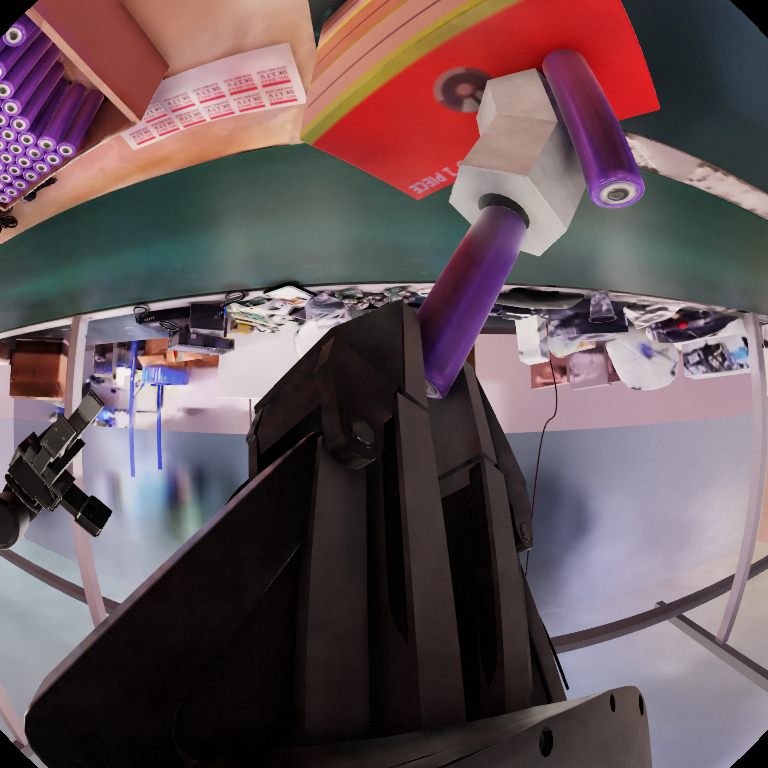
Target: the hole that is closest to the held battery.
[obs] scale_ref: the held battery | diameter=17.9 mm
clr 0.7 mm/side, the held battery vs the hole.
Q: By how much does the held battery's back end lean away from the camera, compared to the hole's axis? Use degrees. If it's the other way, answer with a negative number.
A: -12
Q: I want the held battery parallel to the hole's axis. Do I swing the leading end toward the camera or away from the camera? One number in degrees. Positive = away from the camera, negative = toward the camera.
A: -12
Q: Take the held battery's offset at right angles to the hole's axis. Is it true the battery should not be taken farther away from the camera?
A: Yes
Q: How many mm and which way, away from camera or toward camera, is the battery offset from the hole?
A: 1.8 mm away from the camera.
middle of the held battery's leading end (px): (502, 225)
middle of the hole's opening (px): (503, 213)
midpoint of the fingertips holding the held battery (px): (405, 365)
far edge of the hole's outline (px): (496, 226)
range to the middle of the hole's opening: 12.8 cm
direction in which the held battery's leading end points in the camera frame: [0.50, -0.83, 0.24]
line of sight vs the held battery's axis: 44 deg
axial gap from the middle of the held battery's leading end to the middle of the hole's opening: 3.1 mm
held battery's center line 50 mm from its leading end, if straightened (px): (432, 346)
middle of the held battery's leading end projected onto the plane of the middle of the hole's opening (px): (506, 218)
